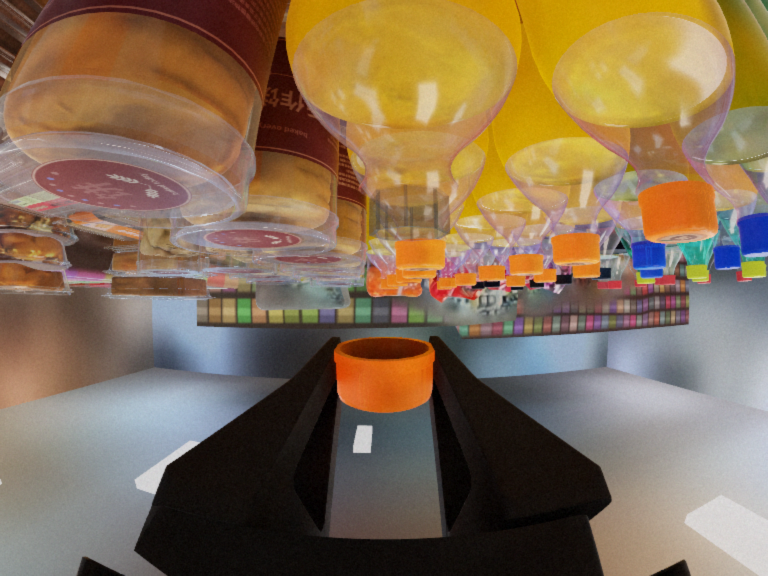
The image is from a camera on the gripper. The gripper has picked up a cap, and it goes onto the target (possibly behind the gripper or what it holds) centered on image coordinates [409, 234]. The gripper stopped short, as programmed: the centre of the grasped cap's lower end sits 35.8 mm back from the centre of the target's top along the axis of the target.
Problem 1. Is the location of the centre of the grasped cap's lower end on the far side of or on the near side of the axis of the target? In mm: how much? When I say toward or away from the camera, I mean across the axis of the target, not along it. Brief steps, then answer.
Leading end at [384, 347], target at [409, 234]
Gap along the axis ≈ 35.8 mm
Pushed straight on, it lands at [384, 233]
Its miss has a component of 1.6 px to the near side
Scale that way ≈ 0.61 px/mm
Offset = 1.6 / 0.61 = 2.6 mm
Answer: Near side, 2.6 mm
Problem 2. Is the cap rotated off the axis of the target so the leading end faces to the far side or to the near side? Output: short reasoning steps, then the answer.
If it were straight, the cap would be seen about 98° from end-on
It's seen about 104° from end-on
Its tail end leans 104 - 98 = 6° to the far side, so its leading end points to the near side
Answer: Near side
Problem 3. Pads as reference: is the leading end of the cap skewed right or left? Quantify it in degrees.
0 deg
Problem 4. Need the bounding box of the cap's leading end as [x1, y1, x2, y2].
[333, 336, 435, 361]
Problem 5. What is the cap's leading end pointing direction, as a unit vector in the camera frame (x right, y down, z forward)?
[-0.01, -1.00, -0.07]
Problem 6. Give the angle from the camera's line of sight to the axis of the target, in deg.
79 deg
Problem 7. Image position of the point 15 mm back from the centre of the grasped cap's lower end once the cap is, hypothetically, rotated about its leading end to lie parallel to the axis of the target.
[384, 393]
